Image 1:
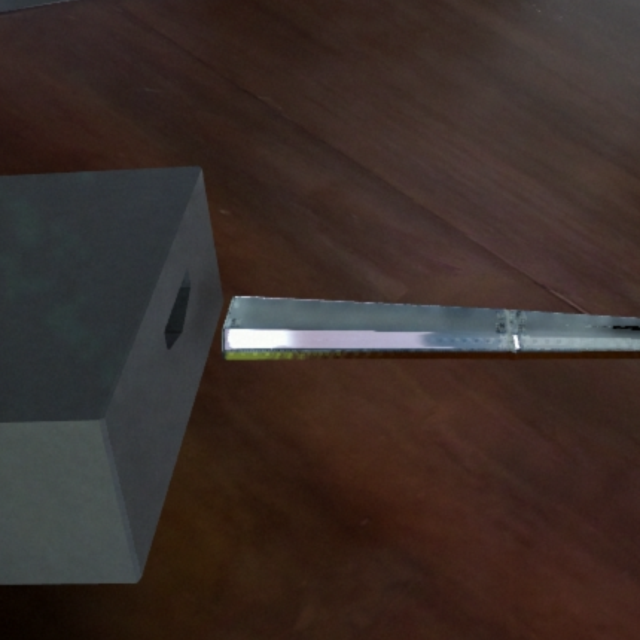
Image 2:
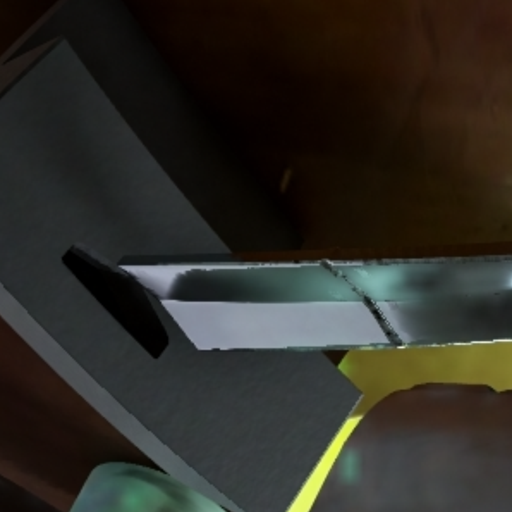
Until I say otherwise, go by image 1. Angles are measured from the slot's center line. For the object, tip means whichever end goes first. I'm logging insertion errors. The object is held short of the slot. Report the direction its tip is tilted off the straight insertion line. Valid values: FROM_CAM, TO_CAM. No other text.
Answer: TO_CAM
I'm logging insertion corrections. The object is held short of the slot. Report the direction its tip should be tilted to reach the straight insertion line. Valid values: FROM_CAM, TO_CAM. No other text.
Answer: FROM_CAM
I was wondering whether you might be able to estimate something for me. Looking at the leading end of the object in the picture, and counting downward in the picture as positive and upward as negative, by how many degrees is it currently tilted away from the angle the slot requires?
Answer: -3°
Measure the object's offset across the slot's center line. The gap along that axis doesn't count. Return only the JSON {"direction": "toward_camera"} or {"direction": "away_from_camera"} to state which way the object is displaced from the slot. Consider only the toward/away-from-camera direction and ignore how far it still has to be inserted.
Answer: {"direction": "toward_camera"}
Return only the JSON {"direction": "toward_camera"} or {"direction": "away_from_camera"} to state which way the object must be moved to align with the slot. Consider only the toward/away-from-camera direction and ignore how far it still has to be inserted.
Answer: {"direction": "away_from_camera"}
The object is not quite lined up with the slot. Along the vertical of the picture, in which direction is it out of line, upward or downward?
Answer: Downward
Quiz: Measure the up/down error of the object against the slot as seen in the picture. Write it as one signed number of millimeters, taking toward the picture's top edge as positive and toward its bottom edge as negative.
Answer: -3.0 mm
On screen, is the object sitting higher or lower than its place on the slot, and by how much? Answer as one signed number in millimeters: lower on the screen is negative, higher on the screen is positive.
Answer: -3.0 mm
